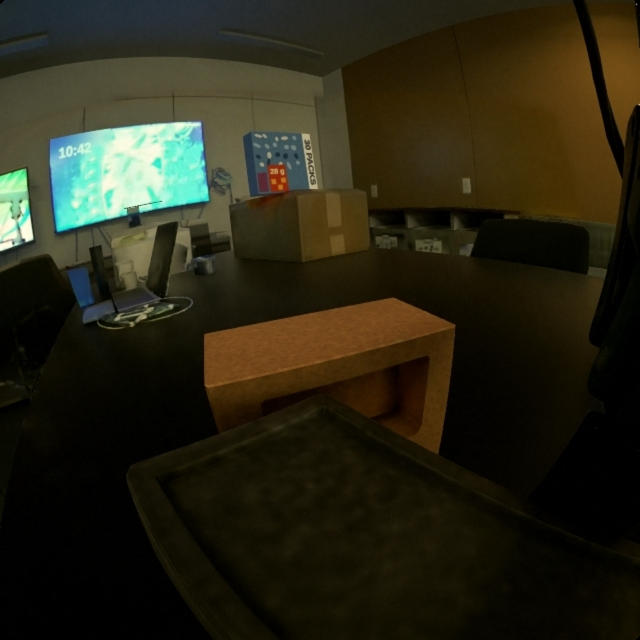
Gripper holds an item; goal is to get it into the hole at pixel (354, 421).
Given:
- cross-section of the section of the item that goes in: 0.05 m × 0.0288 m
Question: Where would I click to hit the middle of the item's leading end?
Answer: [240, 474]

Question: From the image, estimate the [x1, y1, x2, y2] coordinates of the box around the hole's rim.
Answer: [257, 354, 429, 481]

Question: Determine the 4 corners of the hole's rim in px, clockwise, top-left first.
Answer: [257, 401], [429, 354], [422, 431], [276, 481]

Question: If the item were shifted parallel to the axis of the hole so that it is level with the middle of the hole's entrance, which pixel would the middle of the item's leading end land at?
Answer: [233, 439]

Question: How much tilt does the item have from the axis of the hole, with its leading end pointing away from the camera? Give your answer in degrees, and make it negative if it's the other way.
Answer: -11

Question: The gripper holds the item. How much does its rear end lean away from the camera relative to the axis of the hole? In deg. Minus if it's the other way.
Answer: +11

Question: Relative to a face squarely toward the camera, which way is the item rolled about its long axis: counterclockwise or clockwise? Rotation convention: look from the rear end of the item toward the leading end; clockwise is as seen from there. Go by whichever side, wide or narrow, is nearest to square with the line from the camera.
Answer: Clockwise

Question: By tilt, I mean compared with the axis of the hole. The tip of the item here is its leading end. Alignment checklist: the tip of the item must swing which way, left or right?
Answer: right

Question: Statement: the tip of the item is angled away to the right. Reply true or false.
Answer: false

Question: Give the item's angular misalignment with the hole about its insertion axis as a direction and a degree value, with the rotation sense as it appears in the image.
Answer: clockwise 10 deg

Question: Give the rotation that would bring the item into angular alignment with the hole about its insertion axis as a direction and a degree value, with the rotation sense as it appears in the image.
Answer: anticlockwise 10 deg

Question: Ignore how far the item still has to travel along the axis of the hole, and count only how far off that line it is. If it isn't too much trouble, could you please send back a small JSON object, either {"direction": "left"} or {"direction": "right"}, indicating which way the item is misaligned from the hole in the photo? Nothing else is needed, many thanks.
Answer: {"direction": "left"}

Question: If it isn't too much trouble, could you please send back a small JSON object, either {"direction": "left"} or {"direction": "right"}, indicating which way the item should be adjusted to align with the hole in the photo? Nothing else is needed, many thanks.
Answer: {"direction": "right"}

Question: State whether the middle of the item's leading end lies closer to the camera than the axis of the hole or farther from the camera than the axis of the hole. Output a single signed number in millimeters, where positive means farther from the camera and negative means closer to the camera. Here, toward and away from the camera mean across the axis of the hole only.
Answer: -12.0

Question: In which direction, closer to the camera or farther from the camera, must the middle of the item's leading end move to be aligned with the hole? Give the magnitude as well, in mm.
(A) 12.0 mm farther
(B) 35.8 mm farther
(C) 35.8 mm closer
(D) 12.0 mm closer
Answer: A
